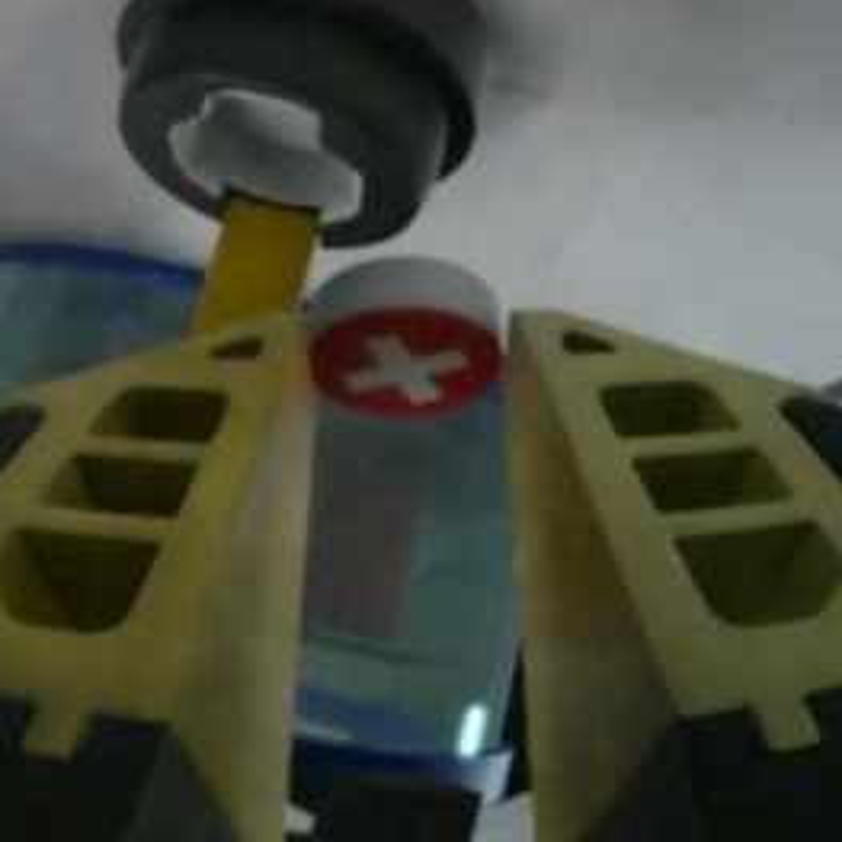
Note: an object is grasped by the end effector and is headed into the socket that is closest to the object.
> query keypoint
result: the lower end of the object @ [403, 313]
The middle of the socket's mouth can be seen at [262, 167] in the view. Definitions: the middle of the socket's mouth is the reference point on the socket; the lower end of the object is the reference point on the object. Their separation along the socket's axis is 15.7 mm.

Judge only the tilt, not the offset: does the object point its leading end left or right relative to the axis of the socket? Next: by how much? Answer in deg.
left, 9°
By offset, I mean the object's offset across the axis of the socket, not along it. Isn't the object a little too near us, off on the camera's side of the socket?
Yes
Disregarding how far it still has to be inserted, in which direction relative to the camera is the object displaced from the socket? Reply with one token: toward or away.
toward
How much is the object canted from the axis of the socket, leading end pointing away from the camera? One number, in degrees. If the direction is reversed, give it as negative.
17
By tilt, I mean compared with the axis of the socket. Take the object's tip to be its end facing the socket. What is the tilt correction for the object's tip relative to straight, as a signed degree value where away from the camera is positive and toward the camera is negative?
-17°
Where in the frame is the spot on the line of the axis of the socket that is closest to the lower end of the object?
[225, 275]
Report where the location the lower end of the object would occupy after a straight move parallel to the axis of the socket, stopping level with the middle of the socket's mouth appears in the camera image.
[430, 199]
